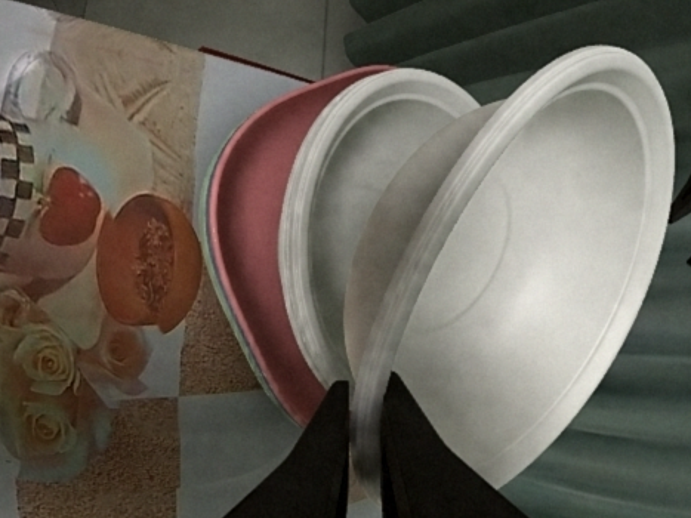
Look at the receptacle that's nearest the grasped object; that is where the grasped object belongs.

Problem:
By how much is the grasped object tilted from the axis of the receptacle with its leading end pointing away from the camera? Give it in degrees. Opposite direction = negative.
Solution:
2.0
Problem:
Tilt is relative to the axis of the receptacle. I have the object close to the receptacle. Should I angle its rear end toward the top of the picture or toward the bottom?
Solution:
Top
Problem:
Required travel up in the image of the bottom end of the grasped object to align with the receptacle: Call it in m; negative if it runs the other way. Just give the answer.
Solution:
0.002
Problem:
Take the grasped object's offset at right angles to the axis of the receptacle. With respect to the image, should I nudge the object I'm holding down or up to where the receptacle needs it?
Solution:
up
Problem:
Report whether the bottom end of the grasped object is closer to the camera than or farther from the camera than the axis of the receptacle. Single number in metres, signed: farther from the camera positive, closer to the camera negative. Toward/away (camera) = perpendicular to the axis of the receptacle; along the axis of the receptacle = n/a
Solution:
-0.026
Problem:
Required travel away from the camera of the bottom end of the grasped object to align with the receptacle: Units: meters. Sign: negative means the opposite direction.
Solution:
0.026
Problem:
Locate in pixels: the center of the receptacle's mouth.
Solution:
[443, 247]
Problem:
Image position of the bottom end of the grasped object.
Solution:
[451, 253]
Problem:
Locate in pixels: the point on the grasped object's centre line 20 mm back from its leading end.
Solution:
[500, 279]
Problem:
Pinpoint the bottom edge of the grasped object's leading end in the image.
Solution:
[414, 360]
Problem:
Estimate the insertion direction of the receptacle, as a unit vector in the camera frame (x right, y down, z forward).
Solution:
[-0.63, 0.08, 0.77]
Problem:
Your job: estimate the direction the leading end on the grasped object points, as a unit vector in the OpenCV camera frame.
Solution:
[-0.56, -0.31, 0.77]
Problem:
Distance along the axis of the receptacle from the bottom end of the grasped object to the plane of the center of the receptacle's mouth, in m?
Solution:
0.023 m
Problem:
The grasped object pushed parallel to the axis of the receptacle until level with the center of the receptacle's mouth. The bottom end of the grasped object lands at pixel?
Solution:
[396, 253]
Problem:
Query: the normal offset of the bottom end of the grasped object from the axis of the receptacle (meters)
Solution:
0.026
